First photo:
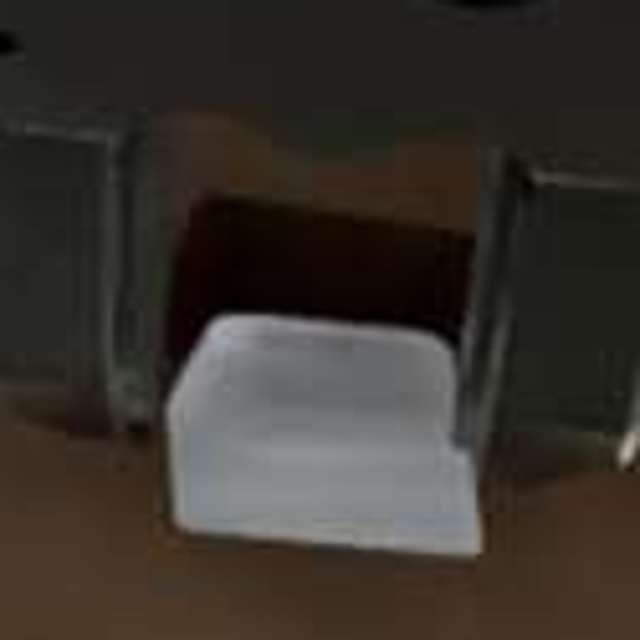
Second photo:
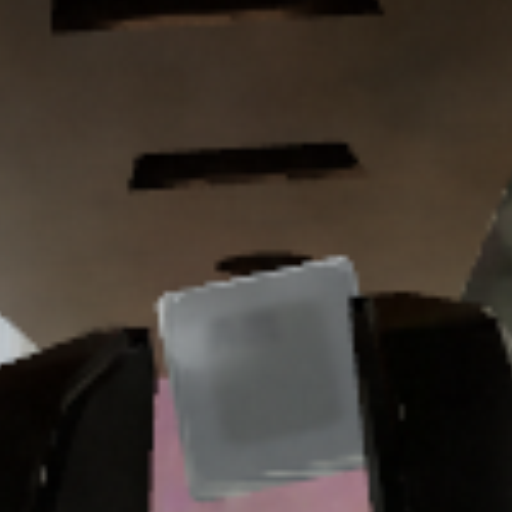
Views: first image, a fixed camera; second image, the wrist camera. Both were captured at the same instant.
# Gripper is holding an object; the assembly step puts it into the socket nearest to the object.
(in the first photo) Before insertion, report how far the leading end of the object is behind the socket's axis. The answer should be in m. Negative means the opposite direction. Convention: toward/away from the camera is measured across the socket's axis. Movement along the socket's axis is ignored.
0.0006
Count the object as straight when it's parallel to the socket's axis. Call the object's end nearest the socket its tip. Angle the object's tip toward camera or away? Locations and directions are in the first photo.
away
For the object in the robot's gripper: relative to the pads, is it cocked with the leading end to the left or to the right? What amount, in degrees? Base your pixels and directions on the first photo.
6 degrees left
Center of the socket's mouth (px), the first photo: (331, 300)
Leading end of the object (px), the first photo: (320, 362)
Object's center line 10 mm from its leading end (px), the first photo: (331, 441)
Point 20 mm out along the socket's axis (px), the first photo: (301, 427)
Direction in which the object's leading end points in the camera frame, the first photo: [-0.11, -0.45, 0.89]
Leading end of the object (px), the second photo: (251, 269)
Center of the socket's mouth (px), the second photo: (244, 166)
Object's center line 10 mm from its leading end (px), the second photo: (276, 398)
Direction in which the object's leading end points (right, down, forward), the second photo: [-0.20, -0.92, 0.34]
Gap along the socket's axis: 0.0083 m
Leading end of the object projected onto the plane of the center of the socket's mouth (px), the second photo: (246, 168)
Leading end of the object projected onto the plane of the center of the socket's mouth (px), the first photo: (332, 311)
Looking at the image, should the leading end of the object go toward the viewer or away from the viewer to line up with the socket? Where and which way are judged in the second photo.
Toward
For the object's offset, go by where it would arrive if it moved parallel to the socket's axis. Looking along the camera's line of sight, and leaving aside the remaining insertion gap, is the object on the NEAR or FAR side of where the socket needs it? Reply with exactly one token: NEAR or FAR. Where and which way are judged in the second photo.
FAR
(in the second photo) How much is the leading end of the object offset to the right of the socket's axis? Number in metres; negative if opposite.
0.0001
